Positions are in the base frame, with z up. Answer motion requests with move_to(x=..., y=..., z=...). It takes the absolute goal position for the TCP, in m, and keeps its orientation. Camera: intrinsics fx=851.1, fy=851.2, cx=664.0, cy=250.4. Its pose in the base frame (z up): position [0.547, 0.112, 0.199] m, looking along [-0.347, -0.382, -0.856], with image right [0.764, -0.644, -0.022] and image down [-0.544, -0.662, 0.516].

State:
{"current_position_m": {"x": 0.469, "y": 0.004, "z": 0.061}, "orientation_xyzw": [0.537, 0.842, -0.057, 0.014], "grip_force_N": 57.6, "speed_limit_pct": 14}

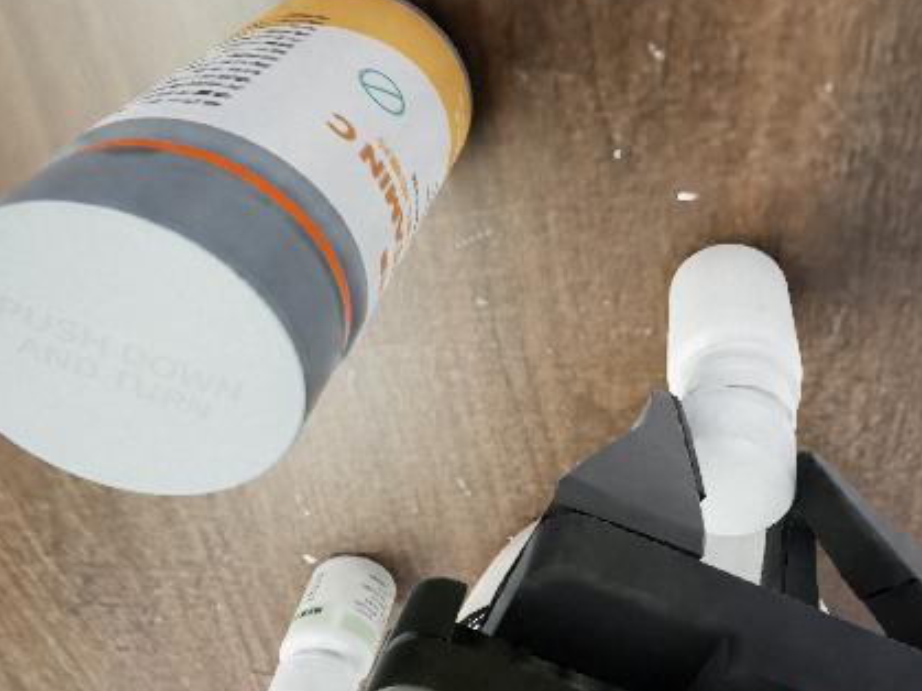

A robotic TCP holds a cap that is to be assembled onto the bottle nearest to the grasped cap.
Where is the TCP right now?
{"x": 0.469, "y": 0.004, "z": 0.061}

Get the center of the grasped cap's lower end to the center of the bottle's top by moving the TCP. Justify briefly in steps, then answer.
Now at {"x": 0.469, "y": 0.004, "z": 0.061}
Move by {"x": 0.002, "y": -0.002, "z": -0.004}
x: 0.469 + 0.002 = 0.471
y: 0.004 - 0.002 = 0.002
z: 0.061 - 0.004 = 0.057
Answer: move_to(x=0.471, y=0.002, z=0.057)
